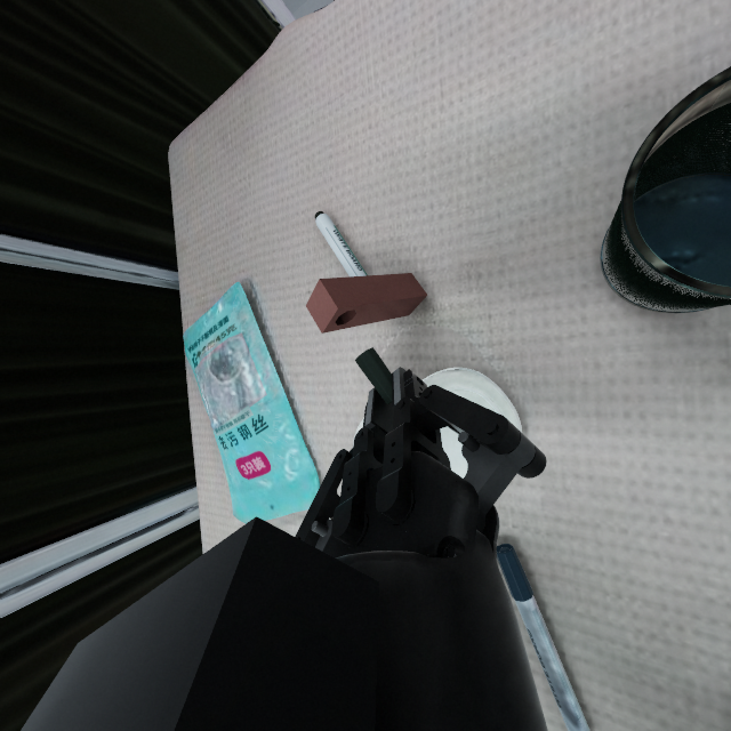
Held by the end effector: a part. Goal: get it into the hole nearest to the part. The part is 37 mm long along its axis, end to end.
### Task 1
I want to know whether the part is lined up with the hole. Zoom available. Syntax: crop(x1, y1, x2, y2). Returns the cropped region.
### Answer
crop(290, 280, 430, 420)
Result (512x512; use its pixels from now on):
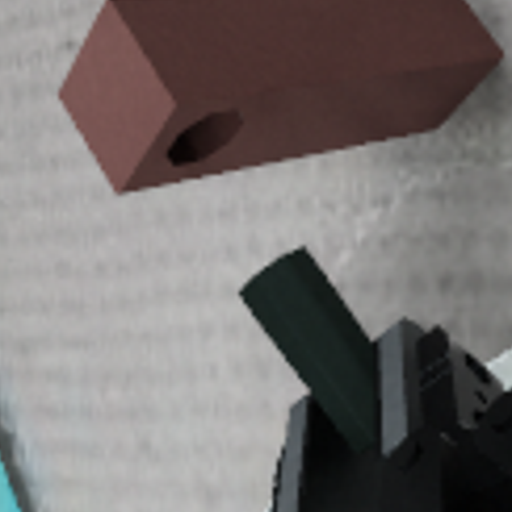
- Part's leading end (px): (272, 271)
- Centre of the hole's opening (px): (205, 138)
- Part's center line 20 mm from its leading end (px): (335, 359)
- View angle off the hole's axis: 65°
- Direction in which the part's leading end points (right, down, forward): [-0.57, -0.80, 0.17]
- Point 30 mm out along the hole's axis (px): (283, 262)
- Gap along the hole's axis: 31 mm
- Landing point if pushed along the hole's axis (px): (190, 140)
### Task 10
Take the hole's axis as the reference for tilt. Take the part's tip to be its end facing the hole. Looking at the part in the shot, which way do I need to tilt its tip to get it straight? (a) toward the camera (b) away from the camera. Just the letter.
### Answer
b
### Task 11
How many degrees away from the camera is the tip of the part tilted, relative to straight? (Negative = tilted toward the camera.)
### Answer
-5°
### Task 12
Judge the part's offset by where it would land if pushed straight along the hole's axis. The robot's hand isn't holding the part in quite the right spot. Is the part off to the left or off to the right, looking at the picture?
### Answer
It's off to the left.
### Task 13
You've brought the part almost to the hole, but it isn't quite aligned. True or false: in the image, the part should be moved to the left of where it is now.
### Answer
False
